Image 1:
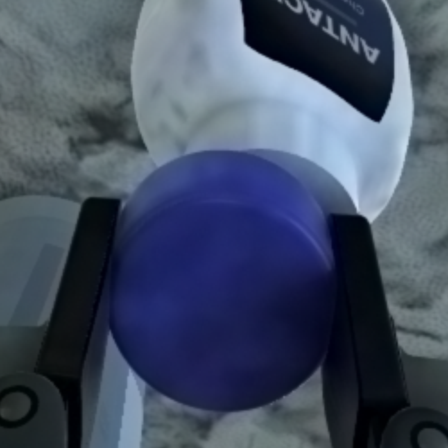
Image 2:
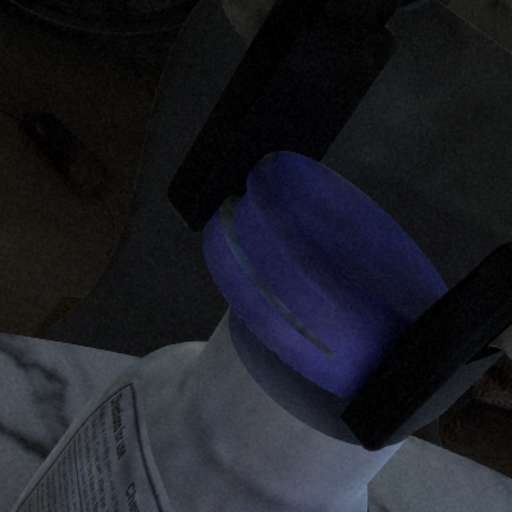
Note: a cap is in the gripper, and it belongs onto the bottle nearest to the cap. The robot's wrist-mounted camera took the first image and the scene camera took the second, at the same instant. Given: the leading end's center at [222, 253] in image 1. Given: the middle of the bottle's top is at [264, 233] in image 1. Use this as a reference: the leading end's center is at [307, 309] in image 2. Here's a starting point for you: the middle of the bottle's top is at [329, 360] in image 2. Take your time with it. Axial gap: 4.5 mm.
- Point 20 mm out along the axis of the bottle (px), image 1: [261, 319]
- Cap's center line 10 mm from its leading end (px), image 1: [222, 287]
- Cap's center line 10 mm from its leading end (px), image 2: [348, 264]
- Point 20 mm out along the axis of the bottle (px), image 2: [398, 268]
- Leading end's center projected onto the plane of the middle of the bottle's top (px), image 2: [293, 329]
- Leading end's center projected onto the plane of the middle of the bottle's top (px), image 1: [224, 236]

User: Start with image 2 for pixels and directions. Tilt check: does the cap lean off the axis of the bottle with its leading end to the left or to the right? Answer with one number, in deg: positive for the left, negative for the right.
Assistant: 7

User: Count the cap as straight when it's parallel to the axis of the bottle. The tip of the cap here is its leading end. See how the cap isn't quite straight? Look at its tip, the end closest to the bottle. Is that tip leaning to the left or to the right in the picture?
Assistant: Left

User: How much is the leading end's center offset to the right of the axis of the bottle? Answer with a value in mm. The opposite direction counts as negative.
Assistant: -7.4

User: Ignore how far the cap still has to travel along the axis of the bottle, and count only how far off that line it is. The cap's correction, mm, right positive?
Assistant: 7.4 mm

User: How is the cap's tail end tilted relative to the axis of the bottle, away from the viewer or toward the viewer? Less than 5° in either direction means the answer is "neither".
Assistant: Away

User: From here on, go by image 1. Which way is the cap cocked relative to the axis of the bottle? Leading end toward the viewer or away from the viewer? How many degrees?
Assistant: 10° away

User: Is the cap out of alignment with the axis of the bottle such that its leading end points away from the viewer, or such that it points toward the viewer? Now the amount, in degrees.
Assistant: 10° away
